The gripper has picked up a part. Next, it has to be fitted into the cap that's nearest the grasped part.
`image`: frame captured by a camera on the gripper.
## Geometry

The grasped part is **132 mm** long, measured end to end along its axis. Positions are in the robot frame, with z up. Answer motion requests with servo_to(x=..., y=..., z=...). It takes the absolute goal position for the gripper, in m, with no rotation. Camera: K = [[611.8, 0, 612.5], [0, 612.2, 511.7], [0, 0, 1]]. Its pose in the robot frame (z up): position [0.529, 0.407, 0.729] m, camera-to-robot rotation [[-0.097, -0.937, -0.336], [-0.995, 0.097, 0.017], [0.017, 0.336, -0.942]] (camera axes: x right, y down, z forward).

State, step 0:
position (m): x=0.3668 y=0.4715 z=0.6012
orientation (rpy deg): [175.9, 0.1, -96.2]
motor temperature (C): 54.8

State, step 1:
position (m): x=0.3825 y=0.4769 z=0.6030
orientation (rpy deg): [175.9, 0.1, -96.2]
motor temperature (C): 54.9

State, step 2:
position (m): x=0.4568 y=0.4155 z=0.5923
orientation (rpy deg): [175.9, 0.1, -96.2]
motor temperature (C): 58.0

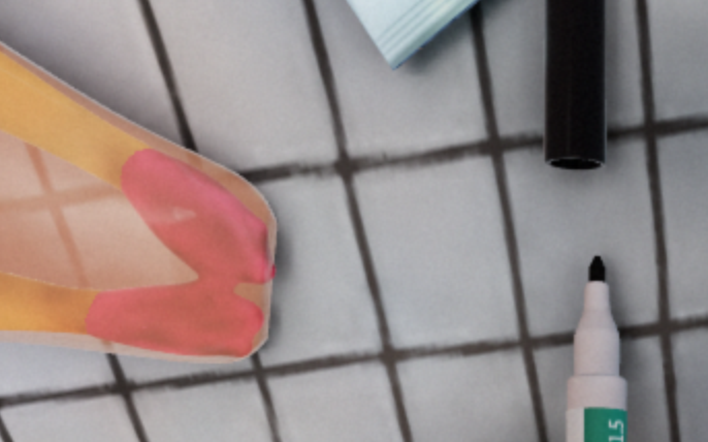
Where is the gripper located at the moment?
x=0.4568 y=0.4155 z=0.5923

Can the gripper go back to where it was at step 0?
servo_to(x=0.3668, y=0.4715, z=0.6012)
